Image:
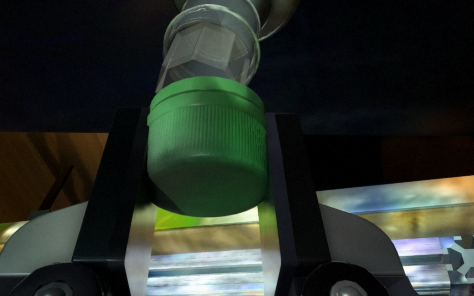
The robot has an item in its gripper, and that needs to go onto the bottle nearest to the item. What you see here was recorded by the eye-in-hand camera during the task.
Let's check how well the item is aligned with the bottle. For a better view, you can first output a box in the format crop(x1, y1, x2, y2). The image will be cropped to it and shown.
crop(90, 0, 330, 240)
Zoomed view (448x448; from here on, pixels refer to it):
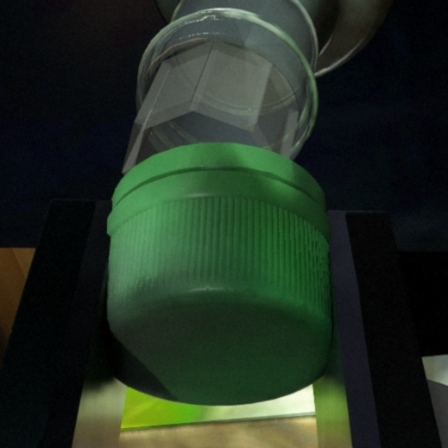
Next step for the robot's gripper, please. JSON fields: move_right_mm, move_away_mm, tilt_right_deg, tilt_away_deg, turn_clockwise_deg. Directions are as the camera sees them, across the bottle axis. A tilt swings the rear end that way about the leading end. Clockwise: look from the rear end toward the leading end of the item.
{"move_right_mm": -3.5, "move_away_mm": 1.2, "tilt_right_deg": -12, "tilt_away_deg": -10, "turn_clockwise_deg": 0}
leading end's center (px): (220, 216)
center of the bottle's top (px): (202, 174)
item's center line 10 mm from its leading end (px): (219, 288)
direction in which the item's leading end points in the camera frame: [-0.03, -0.83, 0.55]
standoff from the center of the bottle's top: 8.2 mm
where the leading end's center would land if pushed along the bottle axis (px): (232, 174)
